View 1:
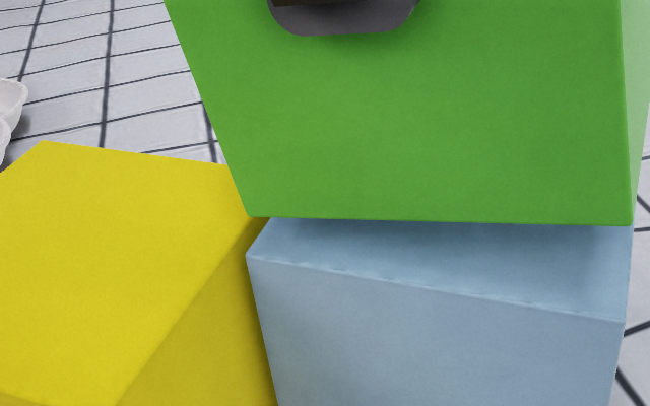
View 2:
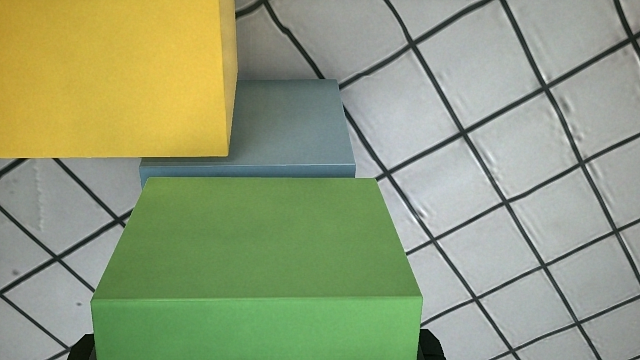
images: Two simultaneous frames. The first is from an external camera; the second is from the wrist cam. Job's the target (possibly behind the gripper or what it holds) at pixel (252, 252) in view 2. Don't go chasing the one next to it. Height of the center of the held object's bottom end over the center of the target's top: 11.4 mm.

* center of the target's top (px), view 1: (460, 177)
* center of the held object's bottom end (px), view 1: (465, 122)
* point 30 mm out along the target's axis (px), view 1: (461, 46)
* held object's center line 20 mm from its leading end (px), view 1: (448, 32)
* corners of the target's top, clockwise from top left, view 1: (359, 88), (645, 112), (627, 323), (241, 253)
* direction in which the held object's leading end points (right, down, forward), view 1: [0.26, 0.82, 0.51]
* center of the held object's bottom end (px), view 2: (263, 273)
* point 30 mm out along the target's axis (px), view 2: (250, 312)
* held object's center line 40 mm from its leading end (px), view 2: (261, 346)
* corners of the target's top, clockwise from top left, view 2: (137, 167), (357, 163), (347, 322), (161, 328)
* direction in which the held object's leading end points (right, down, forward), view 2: [-0.07, -0.38, 0.92]
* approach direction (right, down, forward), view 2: [-0.06, -0.53, 0.84]
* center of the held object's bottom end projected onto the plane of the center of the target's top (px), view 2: (263, 252)
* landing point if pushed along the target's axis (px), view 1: (464, 167)
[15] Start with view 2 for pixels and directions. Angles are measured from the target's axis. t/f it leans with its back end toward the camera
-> true
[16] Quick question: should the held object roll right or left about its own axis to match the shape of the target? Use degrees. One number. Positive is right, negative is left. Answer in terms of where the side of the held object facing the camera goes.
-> -1
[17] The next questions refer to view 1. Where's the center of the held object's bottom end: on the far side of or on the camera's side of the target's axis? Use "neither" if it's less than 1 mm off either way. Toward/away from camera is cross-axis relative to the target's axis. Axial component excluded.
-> far side
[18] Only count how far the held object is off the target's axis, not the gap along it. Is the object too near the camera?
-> No
